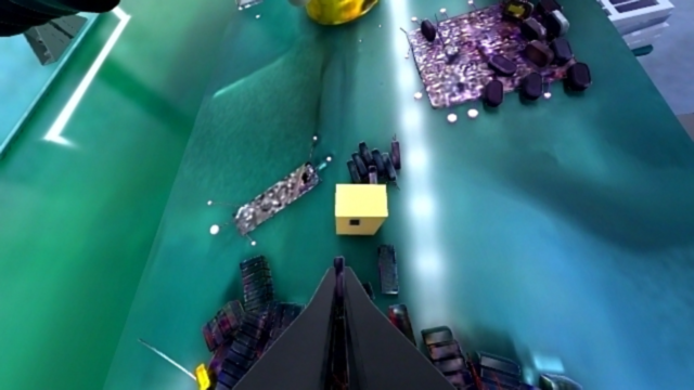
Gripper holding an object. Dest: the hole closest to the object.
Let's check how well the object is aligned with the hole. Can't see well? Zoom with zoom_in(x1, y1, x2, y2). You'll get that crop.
zoom_in(280, 160, 440, 320)
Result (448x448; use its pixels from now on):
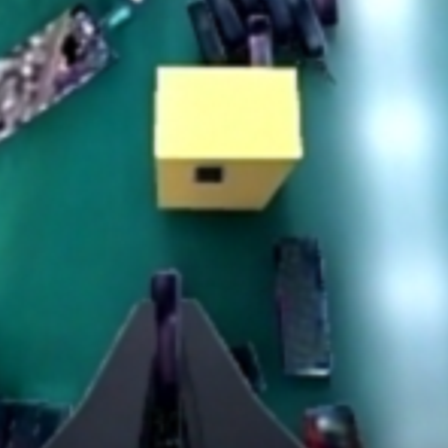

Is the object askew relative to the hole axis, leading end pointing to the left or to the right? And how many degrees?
left, 1.1°

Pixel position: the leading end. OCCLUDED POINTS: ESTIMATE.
(166, 271)

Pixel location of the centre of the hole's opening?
(209, 174)

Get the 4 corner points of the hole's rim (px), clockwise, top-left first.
(195, 166), (227, 167), (222, 182), (193, 182)

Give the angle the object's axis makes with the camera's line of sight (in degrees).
84.2°

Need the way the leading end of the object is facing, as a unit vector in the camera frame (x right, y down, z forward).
[-0.02, -0.93, 0.37]

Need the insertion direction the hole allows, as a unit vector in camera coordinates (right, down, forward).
[0.00, -0.93, 0.37]

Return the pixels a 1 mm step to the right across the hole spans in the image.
5.3

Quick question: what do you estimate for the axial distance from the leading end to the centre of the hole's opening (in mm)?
17.6 mm

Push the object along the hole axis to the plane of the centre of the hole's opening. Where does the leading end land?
(167, 174)

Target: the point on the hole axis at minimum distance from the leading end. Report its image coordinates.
(210, 271)
